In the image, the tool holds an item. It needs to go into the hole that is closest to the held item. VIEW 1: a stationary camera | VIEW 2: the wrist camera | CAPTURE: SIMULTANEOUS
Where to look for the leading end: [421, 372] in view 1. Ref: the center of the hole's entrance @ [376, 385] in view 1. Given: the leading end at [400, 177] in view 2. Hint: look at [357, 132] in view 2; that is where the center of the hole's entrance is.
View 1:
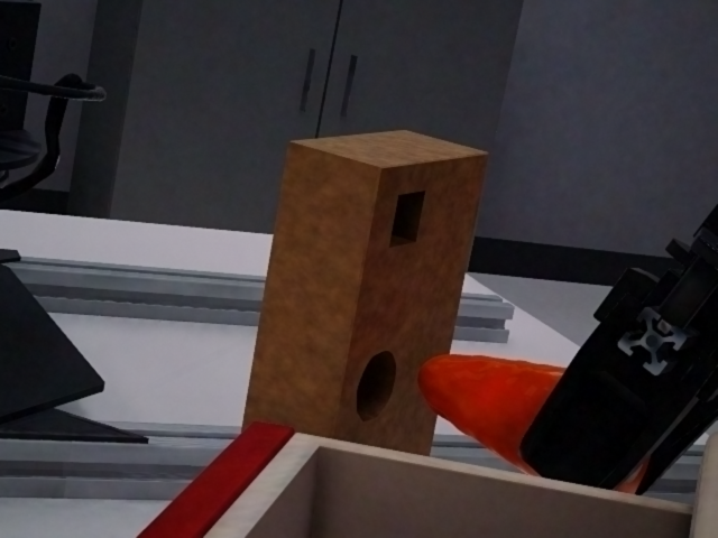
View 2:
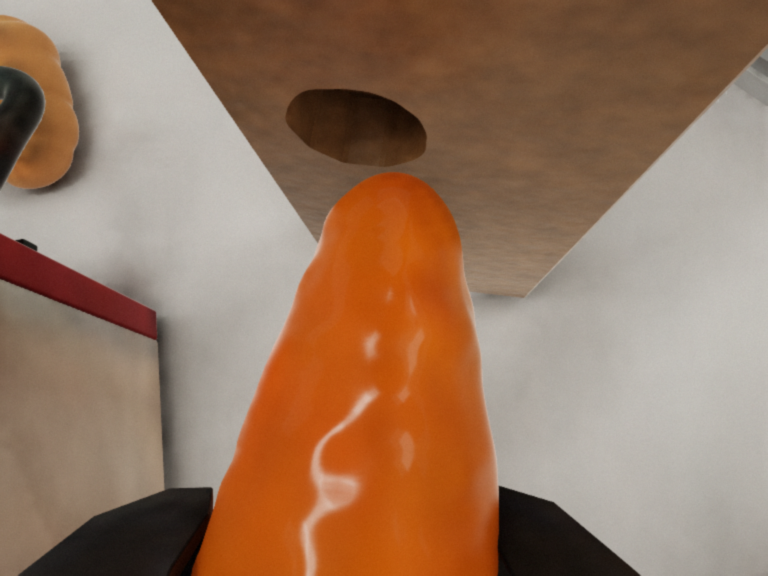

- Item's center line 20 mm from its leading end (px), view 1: [490, 398]
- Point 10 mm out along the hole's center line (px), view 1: [410, 397]
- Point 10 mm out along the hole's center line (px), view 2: [346, 202]
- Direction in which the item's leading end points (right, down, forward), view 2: [0.12, -0.97, 0.19]
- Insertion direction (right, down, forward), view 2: [0.14, -0.97, 0.21]
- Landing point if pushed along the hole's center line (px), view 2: [408, 116]
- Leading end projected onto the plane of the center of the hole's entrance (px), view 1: [393, 363]
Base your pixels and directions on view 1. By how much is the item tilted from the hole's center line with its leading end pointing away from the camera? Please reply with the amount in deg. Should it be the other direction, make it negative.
-1
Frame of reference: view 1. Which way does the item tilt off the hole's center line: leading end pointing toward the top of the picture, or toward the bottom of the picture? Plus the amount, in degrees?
1° up
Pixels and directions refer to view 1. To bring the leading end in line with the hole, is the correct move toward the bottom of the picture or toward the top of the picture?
Down
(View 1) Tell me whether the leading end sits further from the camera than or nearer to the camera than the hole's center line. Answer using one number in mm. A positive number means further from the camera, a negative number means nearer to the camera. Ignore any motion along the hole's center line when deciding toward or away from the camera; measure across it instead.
5.0
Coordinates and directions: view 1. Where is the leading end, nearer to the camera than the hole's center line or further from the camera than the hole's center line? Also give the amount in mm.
5.0 mm further
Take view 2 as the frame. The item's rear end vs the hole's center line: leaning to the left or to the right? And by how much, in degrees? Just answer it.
1° right
